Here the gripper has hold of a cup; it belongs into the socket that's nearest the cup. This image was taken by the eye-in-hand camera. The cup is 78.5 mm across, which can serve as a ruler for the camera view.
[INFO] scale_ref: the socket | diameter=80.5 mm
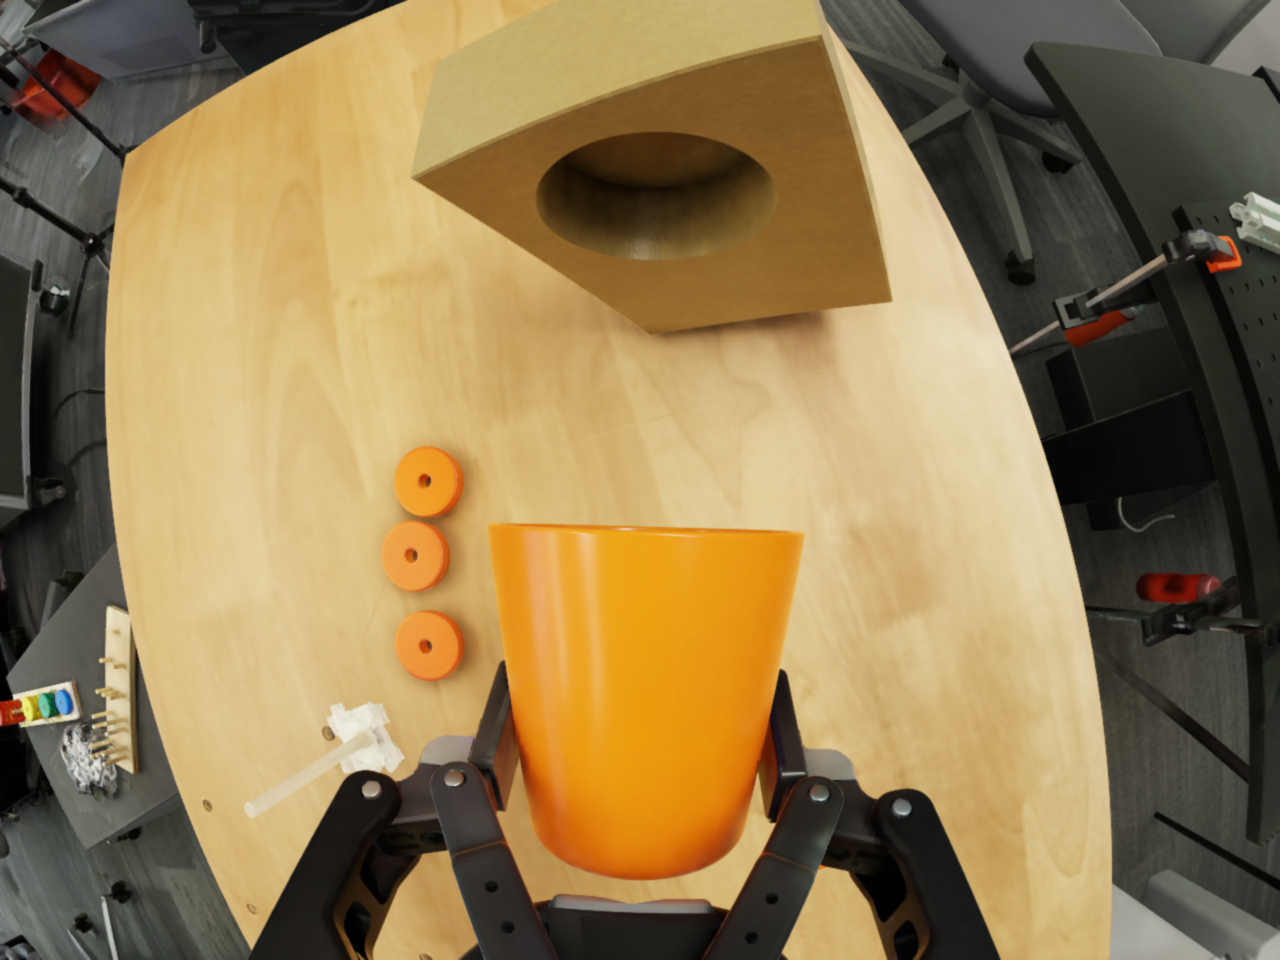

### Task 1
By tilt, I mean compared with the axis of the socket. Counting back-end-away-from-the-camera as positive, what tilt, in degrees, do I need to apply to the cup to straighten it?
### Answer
-3 degrees
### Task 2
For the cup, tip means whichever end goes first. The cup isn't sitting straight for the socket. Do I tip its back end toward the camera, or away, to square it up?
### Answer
Toward
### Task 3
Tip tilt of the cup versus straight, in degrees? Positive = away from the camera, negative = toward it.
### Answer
-3°
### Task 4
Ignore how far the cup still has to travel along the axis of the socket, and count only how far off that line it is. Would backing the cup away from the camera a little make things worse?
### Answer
No
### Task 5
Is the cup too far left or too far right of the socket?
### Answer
left
